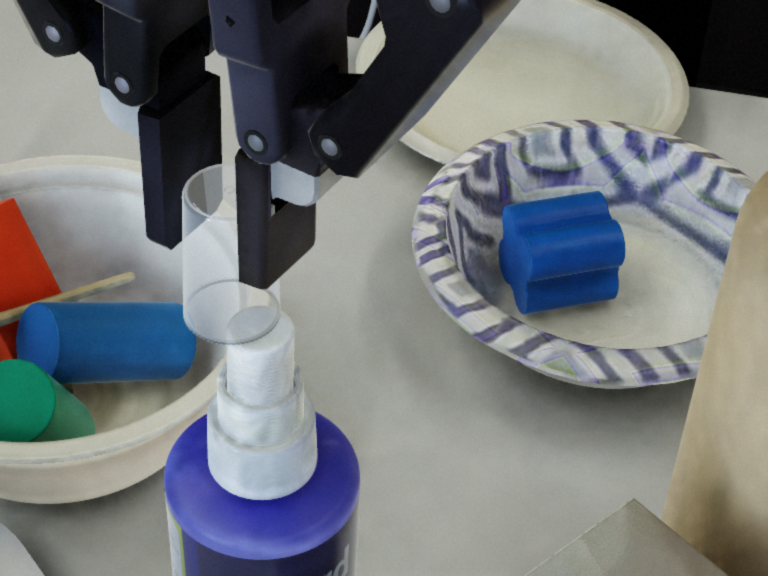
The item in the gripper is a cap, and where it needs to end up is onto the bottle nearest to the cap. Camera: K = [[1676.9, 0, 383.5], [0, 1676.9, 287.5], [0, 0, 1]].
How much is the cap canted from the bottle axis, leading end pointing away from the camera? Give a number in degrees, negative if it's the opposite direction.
-1

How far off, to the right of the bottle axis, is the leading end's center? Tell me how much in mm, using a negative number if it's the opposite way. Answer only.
-7

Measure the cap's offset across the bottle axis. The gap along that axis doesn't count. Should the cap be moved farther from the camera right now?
No
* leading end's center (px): (231, 311)
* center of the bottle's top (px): (260, 327)
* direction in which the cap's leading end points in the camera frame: [-0.05, 0.74, 0.67]

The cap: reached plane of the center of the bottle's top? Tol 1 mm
yes
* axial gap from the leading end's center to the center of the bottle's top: 1 mm
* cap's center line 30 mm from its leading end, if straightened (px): (228, 216)
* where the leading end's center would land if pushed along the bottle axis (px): (232, 314)
